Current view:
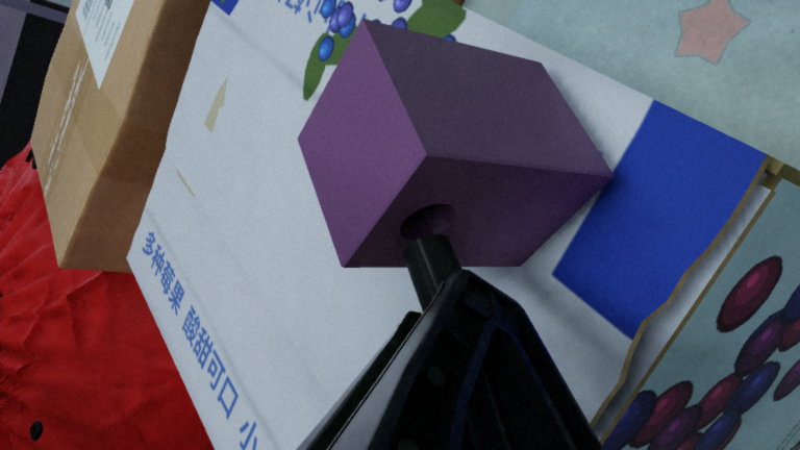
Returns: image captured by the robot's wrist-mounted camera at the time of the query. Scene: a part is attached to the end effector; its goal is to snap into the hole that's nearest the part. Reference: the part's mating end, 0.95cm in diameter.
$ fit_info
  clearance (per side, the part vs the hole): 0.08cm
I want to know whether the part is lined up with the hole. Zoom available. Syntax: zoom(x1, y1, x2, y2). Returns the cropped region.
zoom(350, 160, 490, 300)
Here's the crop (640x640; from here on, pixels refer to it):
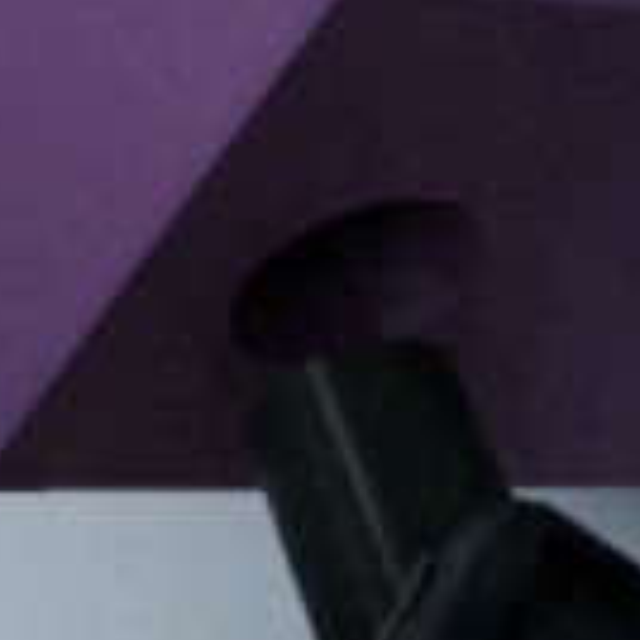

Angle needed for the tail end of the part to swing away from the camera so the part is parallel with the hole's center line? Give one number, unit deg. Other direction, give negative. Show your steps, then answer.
Leading end at (349, 403)
10 mm back along its center line: (435, 616)
If it were straight, that would be at (440, 613)
The difference has a component of 0.3 px further from the camera
At about 10.56 px/mm, that's 0.3 / 10.56 = 0.0 mm
Its tail end leans asin(0.0 / 10) = 0° that way
So: 0

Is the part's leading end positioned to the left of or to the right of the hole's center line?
left

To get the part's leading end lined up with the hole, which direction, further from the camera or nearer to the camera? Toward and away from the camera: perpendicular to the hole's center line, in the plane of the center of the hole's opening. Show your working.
Leading end at (349, 403), hole at (357, 284)
Gap along the axis ≈ 4.0 mm
Pushed straight in, it lands at (315, 323)
Its miss has a component of 19.1 px further from the camera
Scale that way ≈ 12.25 px/mm
Offset = 19.1 / 12.25 = 1.6 mm
So: nearer
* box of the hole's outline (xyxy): [229, 198, 485, 366]
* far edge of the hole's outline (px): (383, 346)
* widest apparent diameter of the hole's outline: 272 px
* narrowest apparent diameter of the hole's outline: 136 px
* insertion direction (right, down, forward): [-0.33, -0.79, 0.51]
